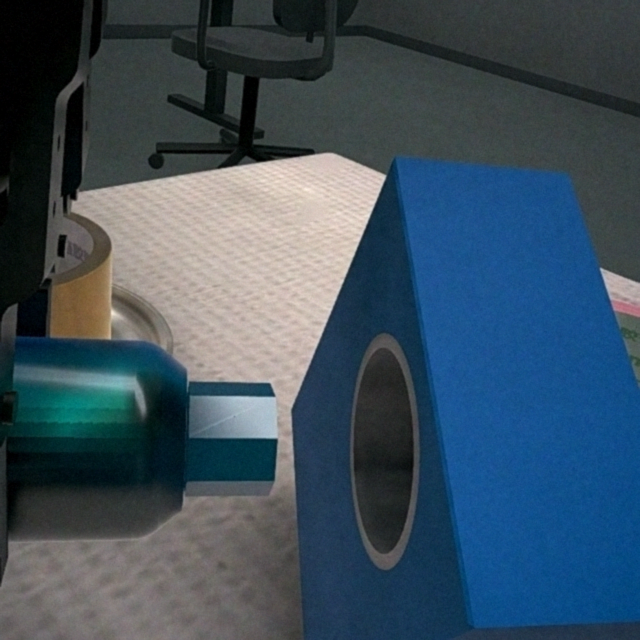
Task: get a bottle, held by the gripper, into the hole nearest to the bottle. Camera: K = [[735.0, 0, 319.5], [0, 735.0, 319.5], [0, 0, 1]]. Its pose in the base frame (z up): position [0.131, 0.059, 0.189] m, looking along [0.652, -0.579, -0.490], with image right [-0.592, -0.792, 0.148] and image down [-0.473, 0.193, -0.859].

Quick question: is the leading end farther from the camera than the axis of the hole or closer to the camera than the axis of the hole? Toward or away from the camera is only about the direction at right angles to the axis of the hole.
Farther
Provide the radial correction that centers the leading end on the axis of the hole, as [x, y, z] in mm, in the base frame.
[-2.1, 1.1, -0.3]
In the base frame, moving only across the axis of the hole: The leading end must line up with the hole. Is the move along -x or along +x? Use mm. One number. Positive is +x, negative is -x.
-2
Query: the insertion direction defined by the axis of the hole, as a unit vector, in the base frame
[-0.46, -0.89, 0.00]
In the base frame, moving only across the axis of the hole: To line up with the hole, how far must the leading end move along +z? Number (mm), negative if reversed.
0
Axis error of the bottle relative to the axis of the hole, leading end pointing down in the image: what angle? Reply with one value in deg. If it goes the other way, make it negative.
0
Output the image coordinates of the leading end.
(269, 438)
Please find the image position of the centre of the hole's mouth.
(379, 448)
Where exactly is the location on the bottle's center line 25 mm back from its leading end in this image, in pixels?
(148, 437)
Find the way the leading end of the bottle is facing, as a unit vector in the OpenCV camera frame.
[0.98, 0.04, 0.21]
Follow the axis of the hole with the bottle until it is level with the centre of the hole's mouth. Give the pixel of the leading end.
(377, 440)
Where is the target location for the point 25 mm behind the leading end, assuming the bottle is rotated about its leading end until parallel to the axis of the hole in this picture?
(148, 436)
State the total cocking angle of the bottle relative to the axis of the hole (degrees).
1
